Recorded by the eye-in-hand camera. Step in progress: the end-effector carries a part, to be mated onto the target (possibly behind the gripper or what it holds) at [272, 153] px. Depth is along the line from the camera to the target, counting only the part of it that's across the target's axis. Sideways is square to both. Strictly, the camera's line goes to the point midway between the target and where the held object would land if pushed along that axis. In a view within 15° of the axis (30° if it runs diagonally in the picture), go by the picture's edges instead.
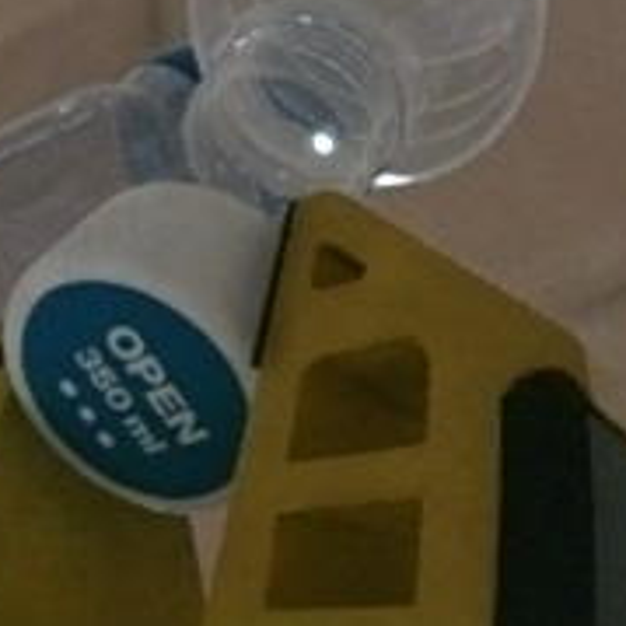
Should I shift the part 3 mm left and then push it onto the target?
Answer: No. Tilt the part's rear end 6° right and 6° farther from the camera, pivoting on its leading end. Then make that move, and push it straight on.
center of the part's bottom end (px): [198, 317]
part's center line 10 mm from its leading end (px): [153, 369]
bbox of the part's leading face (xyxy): [74, 181, 338, 434]
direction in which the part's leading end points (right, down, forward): [0.40, -0.44, 0.80]
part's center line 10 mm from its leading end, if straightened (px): [158, 381]
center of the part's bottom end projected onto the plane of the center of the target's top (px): [290, 169]
